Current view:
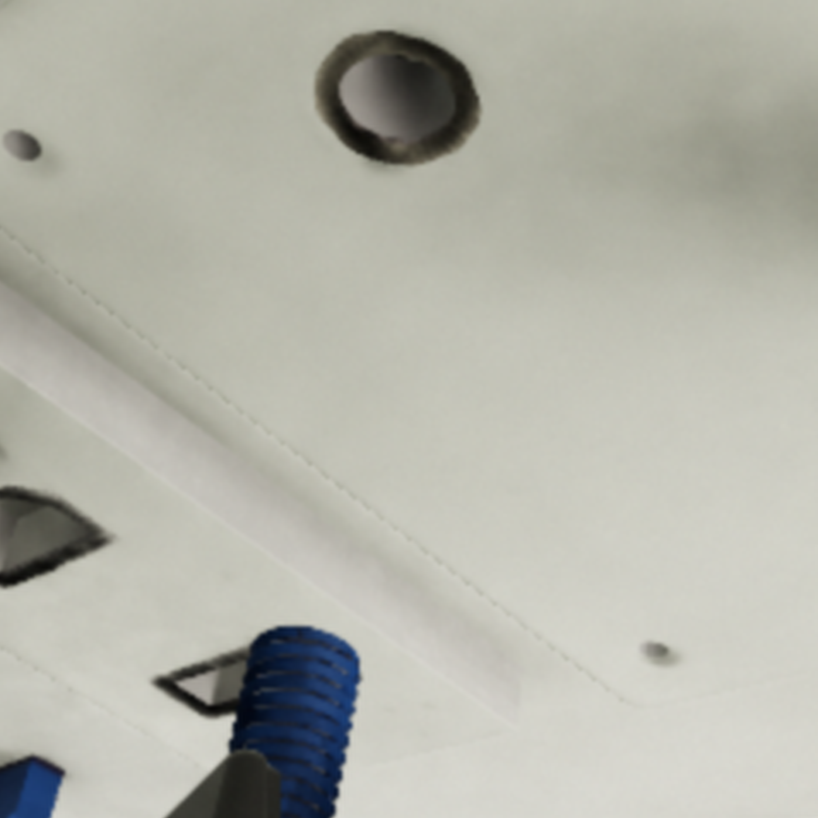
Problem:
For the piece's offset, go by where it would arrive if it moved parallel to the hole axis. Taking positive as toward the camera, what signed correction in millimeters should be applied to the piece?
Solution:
+17 mm
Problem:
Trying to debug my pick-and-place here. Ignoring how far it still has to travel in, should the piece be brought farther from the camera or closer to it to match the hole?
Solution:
Closer
